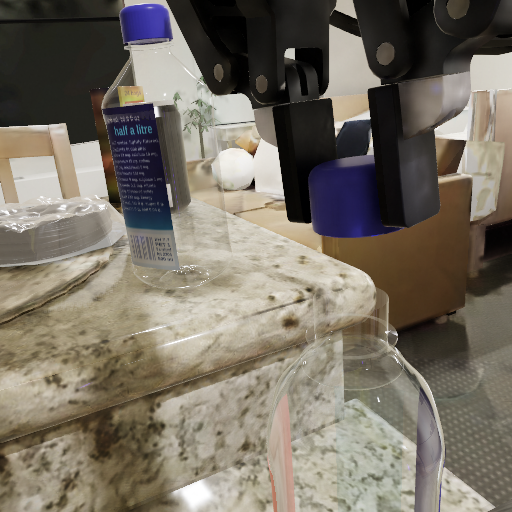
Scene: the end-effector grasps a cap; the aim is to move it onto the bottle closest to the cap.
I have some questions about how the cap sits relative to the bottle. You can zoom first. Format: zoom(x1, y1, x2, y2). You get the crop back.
zoom(210, 120, 480, 390)
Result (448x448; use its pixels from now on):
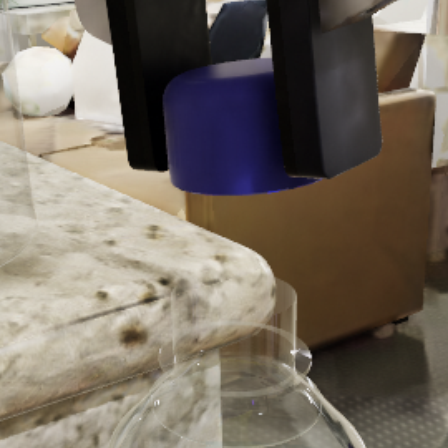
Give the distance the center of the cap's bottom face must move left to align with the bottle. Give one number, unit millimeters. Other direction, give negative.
+4
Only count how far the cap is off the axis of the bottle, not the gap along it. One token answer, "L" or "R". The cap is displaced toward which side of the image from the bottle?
R
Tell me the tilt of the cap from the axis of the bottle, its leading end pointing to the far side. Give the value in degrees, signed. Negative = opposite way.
-1
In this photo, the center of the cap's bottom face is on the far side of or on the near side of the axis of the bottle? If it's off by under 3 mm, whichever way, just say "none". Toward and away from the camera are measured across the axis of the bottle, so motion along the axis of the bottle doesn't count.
Near side
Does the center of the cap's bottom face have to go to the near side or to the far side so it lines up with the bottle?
Far side
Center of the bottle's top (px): (232,293)
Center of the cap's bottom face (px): (252,173)
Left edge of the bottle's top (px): (170,293)
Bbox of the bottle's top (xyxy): [171, 270, 295, 319]
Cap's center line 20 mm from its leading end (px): (243,67)
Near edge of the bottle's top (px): (232,320)
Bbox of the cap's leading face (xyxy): [170, 152, 338, 196]
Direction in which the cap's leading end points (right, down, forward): [0.14, 0.95, 0.29]
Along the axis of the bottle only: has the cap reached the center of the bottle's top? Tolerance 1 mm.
No
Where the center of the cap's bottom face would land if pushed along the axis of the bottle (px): (254,302)
